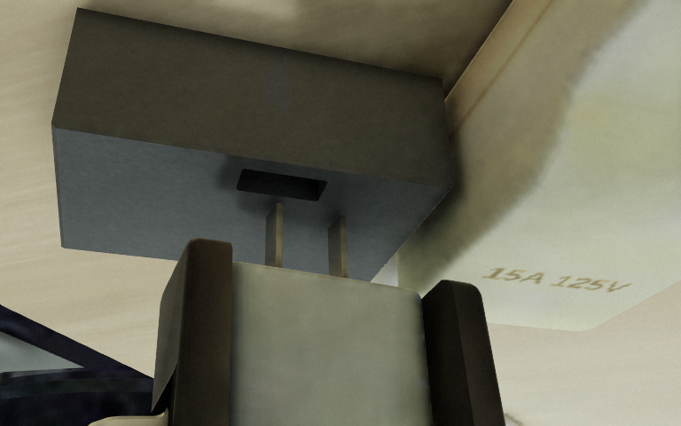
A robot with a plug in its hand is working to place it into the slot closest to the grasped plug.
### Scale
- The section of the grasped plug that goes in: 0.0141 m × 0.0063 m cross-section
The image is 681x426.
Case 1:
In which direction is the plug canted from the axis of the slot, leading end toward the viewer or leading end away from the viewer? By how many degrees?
0.2° toward
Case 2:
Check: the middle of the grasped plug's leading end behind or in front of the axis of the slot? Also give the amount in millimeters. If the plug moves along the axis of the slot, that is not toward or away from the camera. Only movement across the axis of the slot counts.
9.1 mm behind
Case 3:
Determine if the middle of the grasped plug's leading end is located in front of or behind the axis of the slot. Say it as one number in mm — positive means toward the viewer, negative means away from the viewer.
-9.1
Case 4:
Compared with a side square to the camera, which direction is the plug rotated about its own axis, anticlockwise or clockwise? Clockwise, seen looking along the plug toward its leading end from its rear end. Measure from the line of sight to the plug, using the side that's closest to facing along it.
Clockwise
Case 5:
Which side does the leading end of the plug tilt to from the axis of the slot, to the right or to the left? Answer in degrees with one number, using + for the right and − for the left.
-0.7
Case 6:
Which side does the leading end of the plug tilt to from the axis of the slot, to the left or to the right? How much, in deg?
0.7° left
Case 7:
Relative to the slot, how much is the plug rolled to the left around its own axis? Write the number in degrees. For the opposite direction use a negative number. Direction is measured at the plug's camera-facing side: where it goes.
-7.7
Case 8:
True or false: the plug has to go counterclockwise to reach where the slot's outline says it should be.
True.
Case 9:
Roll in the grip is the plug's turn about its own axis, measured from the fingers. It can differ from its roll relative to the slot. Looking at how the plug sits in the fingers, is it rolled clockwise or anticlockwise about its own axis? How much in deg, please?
1.8° clockwise
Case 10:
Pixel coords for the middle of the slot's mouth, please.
(281, 185)
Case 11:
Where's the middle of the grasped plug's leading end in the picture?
(306, 215)
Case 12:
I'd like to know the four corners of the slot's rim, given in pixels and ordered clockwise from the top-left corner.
(242, 168), (328, 181), (317, 201), (235, 190)
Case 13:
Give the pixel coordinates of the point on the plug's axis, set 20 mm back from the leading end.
(306, 317)
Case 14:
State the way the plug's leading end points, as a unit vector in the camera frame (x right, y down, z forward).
[-0.03, -0.88, 0.48]
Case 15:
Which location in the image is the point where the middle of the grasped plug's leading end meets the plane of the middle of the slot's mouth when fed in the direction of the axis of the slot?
(306, 211)
